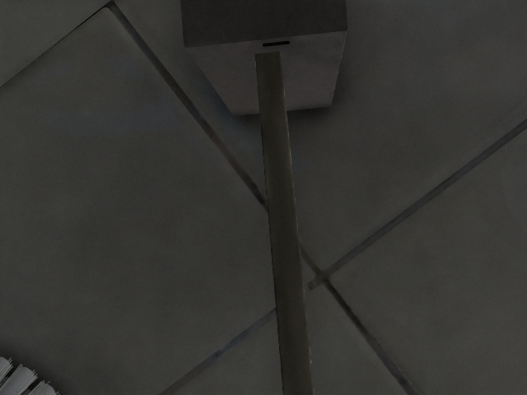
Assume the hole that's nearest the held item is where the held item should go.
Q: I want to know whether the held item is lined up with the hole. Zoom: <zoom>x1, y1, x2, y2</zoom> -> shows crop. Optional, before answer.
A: <zoom>140, 0, 370, 230</zoom>
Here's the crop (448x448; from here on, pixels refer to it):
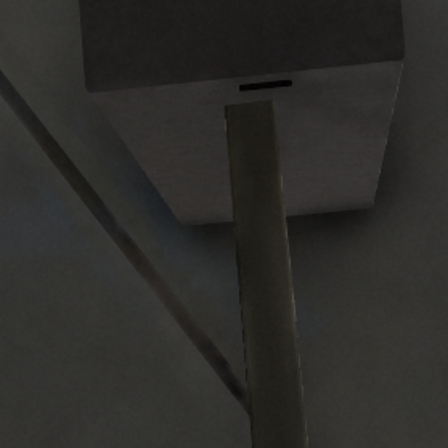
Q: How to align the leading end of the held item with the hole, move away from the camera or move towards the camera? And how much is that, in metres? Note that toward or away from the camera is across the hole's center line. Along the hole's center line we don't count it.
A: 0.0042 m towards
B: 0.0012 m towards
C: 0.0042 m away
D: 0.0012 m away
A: C
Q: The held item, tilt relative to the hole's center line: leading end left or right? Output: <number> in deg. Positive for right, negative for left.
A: -1
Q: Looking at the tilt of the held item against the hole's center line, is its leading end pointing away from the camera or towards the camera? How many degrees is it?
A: 14 deg away
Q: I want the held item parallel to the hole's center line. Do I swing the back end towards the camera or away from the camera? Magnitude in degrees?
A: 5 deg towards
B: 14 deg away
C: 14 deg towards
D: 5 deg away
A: B
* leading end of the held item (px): [249, 106]
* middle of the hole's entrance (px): [264, 85]
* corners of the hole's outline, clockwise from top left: [236, 85], [291, 79], [292, 85], [238, 91]
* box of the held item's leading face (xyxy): [223, 99, 274, 112]
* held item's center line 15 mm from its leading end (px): [262, 248]
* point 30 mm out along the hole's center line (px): [289, 381]
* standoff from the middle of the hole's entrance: 0.0033 m
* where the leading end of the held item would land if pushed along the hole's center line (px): [246, 72]
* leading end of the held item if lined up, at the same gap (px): [267, 117]
